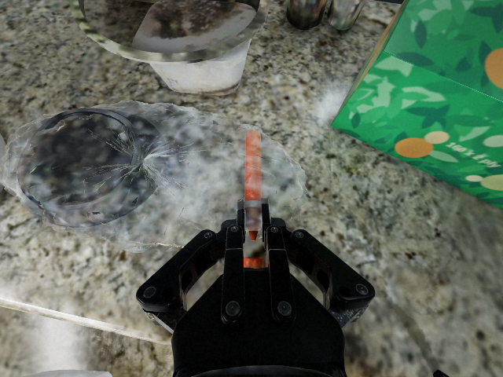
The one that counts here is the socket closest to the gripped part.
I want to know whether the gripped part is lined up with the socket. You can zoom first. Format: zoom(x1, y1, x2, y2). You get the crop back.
zoom(180, 210, 280, 310)
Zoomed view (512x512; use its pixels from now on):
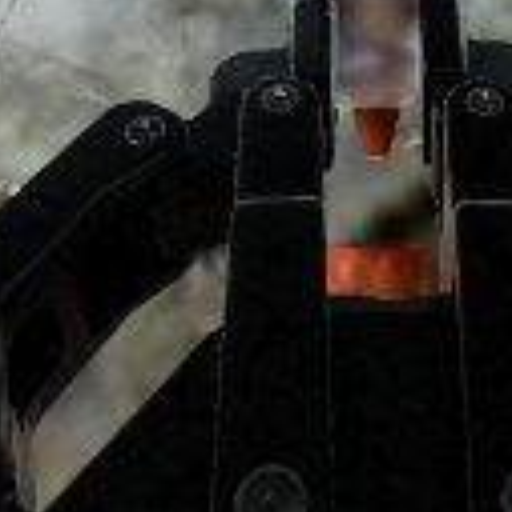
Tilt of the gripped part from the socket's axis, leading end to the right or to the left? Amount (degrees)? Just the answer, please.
right, 1 degree
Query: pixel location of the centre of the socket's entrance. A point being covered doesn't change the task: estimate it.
(376, 245)
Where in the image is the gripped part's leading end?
(376, 158)
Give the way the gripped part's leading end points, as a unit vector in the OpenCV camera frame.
[0.00, 0.94, -0.34]
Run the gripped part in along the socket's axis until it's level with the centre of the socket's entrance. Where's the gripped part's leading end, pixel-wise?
(375, 249)
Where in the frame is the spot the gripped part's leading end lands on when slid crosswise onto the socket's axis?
(377, 158)
